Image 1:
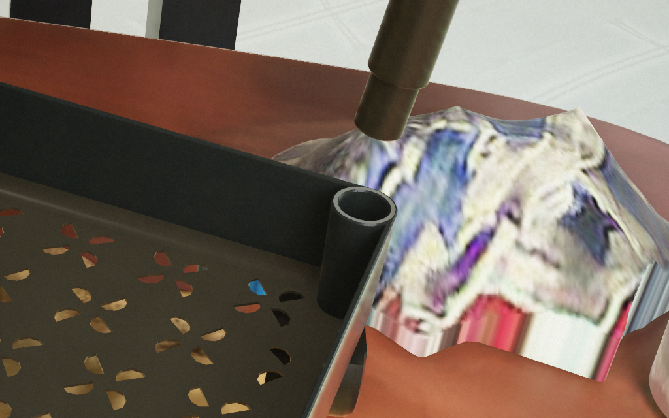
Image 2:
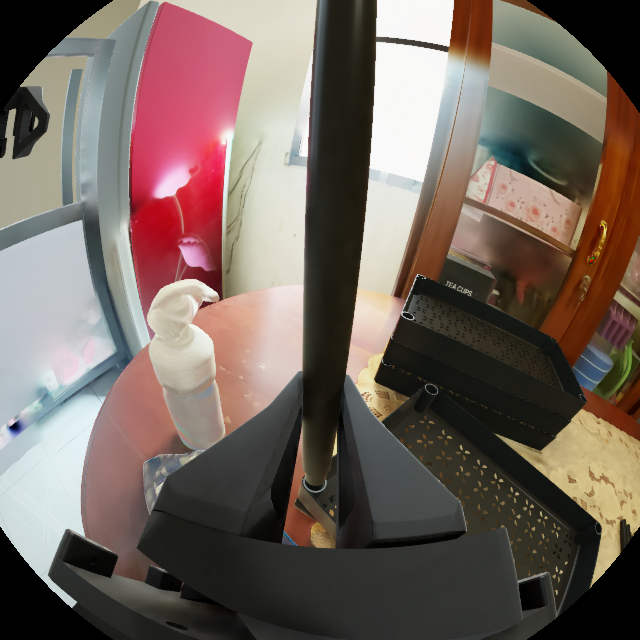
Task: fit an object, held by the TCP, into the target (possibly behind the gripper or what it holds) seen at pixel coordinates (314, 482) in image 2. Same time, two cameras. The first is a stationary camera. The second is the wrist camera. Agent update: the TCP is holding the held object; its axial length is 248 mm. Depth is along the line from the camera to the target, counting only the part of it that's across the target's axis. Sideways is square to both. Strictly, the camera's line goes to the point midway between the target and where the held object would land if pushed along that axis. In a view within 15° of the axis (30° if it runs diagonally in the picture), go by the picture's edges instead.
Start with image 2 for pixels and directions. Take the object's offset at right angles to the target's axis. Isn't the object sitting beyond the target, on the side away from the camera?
No

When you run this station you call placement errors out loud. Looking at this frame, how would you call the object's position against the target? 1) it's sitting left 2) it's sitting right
1

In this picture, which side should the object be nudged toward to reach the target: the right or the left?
It should be nudged toward the right.

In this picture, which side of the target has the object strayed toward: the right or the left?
It has strayed toward the left.

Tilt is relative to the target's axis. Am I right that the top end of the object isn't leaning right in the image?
Yes

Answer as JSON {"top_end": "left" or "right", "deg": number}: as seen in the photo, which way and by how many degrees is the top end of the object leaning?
{"top_end": "left", "deg": 8}
